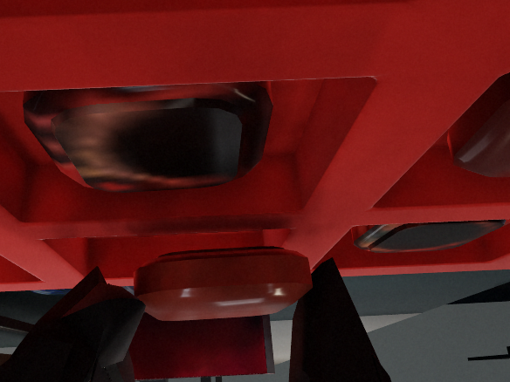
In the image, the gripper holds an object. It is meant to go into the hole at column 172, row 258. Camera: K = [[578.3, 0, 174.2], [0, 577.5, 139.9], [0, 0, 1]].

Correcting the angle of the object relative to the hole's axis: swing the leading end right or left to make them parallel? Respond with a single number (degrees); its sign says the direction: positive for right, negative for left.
+1.0
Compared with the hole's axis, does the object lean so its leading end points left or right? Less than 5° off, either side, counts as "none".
none
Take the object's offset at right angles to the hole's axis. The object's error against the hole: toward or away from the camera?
Toward
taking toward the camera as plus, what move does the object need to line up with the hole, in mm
-24.4 mm
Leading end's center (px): (216, 263)
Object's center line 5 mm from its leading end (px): (219, 288)
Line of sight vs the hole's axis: 79.0°
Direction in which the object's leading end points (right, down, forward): [-0.06, -0.93, 0.36]
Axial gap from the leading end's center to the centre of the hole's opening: 6.1 mm
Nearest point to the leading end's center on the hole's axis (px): (174, 284)
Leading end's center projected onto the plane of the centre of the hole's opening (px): (214, 233)
